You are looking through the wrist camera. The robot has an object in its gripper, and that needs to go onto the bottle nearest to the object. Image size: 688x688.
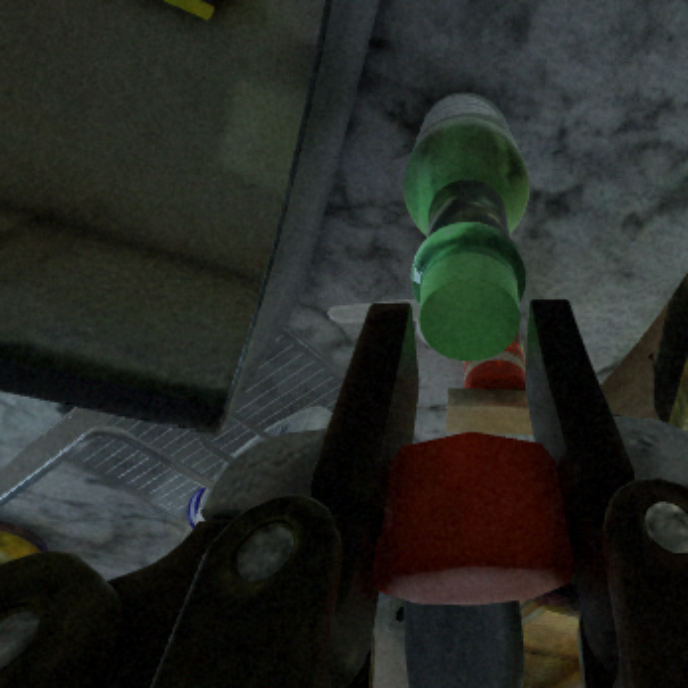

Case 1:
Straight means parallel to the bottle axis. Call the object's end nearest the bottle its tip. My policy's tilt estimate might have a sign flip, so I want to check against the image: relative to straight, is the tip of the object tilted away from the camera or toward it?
The tip is tilted toward the camera.

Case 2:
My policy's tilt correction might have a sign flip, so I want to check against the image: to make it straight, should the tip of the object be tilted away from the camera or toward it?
The tip should be tilted away from the camera.

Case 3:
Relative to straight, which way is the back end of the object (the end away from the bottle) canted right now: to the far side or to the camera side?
Far side

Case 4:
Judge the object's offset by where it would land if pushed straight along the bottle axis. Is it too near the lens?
Yes
